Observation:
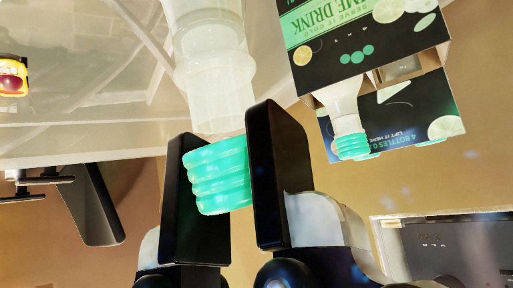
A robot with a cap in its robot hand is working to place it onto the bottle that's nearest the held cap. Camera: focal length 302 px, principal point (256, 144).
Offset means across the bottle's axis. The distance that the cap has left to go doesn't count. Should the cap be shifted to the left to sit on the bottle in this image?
No
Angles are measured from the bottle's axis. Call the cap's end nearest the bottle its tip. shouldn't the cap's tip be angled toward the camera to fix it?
no
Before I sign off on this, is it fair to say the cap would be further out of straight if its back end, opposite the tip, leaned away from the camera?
Yes
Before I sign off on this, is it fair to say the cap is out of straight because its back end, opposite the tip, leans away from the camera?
Yes
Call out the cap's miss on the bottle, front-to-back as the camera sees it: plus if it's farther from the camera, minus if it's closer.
-2.3 mm
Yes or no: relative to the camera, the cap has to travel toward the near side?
No
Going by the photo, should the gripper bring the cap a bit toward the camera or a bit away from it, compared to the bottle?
A bit away from the camera, 2.3 mm.
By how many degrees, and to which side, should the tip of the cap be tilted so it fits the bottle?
7.4° to the right
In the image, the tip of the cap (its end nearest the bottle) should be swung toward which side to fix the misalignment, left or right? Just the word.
right
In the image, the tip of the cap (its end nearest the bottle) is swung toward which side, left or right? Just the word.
left
